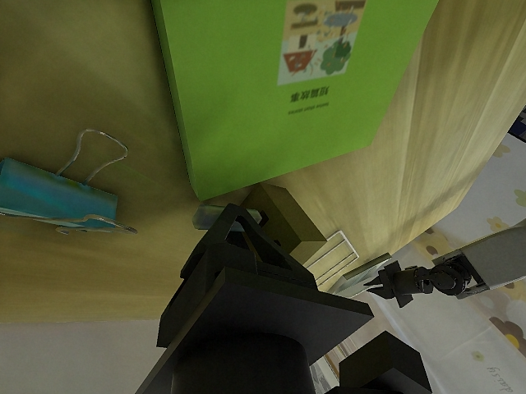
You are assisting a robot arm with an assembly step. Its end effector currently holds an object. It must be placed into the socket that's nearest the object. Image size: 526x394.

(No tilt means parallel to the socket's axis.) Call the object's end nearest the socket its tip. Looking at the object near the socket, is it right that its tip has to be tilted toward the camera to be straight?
No
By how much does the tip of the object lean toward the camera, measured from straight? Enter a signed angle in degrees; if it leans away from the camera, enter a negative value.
10°
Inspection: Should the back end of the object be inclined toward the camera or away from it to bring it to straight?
The back end should be inclined 10° toward the camera.
